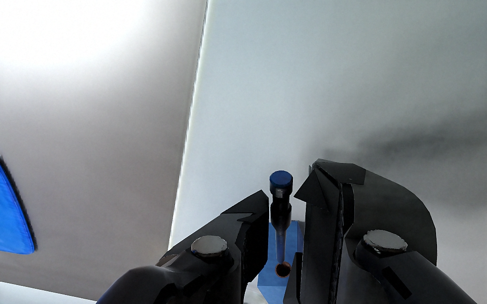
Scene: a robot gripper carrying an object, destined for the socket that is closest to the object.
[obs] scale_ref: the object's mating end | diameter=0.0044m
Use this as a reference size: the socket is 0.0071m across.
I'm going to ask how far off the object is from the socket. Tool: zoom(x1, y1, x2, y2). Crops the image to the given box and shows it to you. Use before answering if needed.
zoom(220, 204, 320, 304)
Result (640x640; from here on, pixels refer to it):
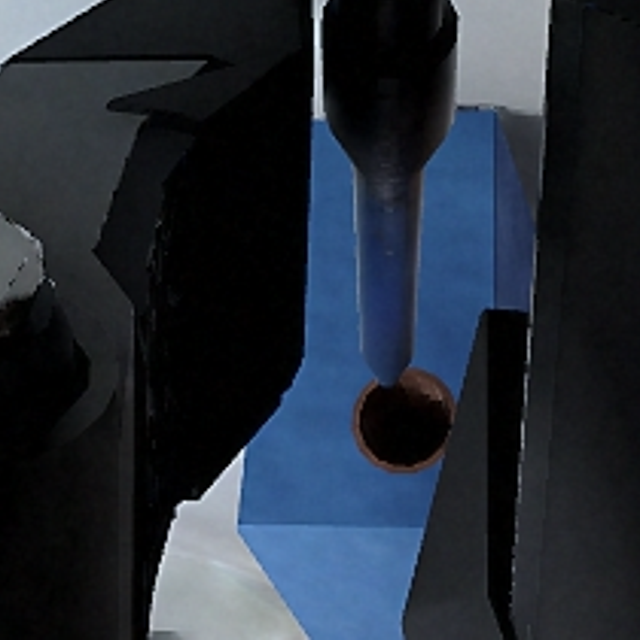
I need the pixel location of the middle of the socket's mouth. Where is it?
(404, 419)
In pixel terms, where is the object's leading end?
(387, 376)
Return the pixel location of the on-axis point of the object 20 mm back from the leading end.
(387, 218)
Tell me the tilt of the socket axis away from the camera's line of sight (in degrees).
27
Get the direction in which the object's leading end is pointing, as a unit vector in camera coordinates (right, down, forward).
[0.08, 0.78, 0.62]
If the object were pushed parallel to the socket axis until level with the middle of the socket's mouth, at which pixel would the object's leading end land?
(407, 420)
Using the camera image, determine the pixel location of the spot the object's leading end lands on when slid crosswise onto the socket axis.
(383, 376)
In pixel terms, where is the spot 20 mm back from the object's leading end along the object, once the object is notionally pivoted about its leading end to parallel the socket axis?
(319, 236)
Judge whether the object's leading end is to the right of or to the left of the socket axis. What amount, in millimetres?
0.2 mm right
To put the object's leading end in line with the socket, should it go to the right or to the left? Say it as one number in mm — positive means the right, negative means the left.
-0.2
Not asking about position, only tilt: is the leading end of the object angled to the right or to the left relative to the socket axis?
Left
